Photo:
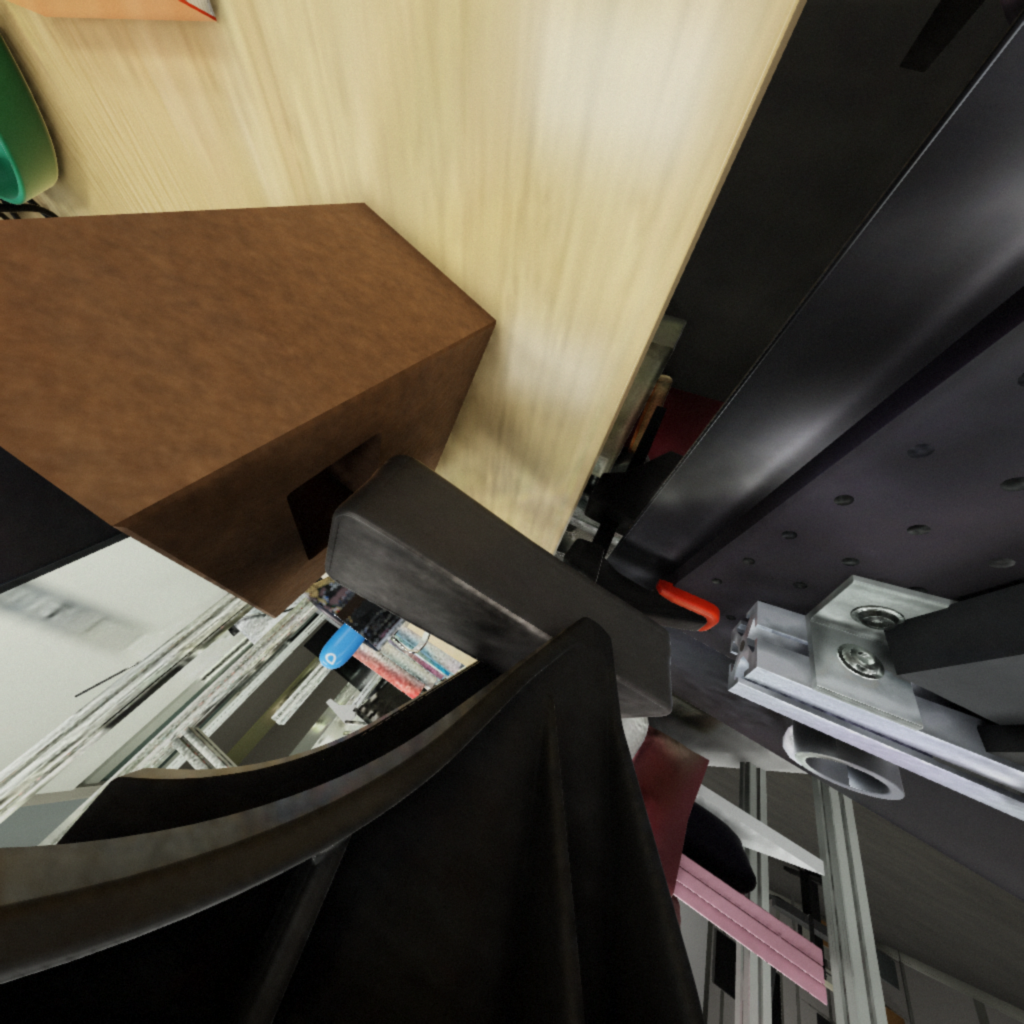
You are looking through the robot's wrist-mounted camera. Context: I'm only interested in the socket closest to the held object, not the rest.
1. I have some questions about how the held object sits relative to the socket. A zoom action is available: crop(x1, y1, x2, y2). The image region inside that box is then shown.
crop(170, 290, 780, 900)
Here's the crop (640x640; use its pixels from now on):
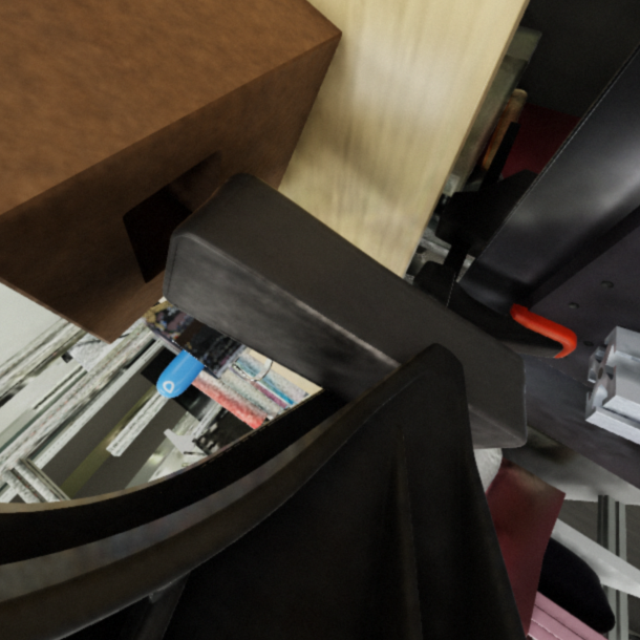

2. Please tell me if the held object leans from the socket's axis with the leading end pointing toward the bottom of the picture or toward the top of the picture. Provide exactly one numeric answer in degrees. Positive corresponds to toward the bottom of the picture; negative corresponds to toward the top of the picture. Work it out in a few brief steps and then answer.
Leading end at [193, 234]
50 mm back along its center line: [318, 311]
If it were straight, that would be at [310, 326]
The difference has a component of 16.1 px toward the top of the picture
At about 2.96 px/mm, that's 16.1 / 2.96 = 5.4 mm
Its rear end leans asin(5.4 / 50) = 6° that way, so its leading end points toward the bottom of the picture
Final answer: 6

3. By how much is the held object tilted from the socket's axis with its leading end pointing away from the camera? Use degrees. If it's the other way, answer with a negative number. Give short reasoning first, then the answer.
If it were straight, the held object would be seen about 73° from end-on
It's seen about 77° from end-on
Its rear end leans 77 - 73 = 4° further from the camera, so its leading end points nearer to the camera
Final answer: -4

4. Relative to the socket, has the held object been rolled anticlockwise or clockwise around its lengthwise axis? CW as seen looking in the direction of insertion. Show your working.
Across its leading end, its midline runs from [160, 266] to [220, 208]
Matched to the socket, that would run from [160, 269] to [221, 204]
So it's rolled about 9° clockwise
Final answer: clockwise

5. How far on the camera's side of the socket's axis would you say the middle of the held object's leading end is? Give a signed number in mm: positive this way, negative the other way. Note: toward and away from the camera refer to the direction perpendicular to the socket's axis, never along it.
-3.0

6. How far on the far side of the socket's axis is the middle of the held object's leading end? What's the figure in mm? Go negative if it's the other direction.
3.0

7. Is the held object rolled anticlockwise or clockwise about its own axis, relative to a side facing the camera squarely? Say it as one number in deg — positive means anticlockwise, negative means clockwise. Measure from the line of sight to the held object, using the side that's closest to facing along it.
-29
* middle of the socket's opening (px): [180, 225]
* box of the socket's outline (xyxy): [125, 149, 221, 281]
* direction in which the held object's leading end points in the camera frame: [-0.81, -0.56, -0.17]
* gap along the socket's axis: 4.1 mm
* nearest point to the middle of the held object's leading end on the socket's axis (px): [190, 233]
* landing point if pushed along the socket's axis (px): [183, 226]
